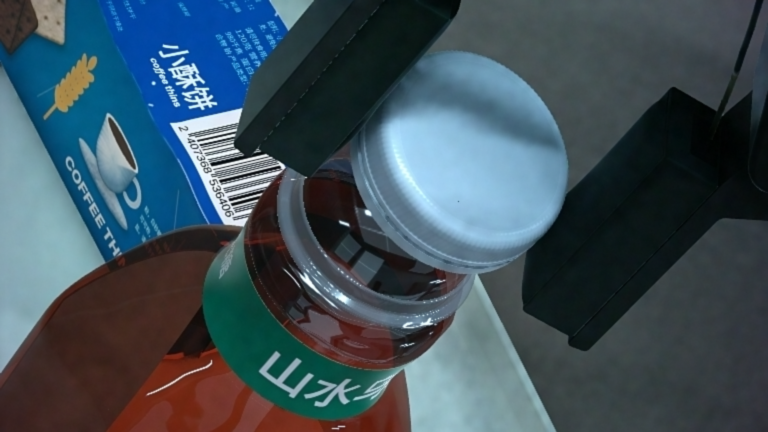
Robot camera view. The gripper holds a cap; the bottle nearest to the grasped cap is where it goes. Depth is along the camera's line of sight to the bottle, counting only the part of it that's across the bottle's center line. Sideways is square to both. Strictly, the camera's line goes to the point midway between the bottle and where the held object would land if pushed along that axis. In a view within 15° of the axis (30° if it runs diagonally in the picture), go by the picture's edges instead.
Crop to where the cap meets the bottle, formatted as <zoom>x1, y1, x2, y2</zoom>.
<zoom>250, 20, 600, 370</zoom>
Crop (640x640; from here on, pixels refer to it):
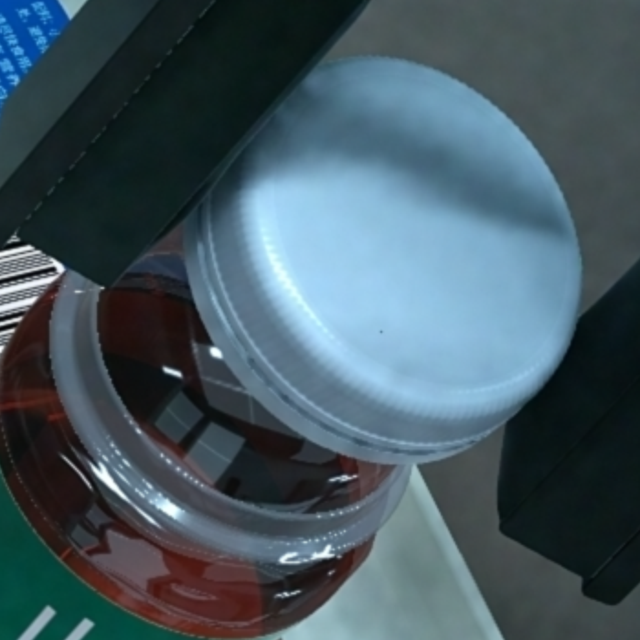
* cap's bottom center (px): [360, 277]
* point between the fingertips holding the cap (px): [290, 371]
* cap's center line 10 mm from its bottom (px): [411, 237]
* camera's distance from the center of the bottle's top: 53.5 cm
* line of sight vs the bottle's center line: 45°
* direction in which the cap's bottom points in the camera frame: [-0.48, 0.38, 0.79]
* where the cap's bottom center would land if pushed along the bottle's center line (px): [328, 315]
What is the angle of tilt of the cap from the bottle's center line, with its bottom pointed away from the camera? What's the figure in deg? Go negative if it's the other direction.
7
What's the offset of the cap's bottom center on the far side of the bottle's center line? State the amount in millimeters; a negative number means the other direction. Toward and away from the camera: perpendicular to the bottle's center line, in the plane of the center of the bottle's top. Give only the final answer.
2.2
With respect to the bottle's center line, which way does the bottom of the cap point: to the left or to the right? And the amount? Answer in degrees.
left, 7°
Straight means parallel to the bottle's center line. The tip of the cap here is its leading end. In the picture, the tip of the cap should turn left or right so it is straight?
right
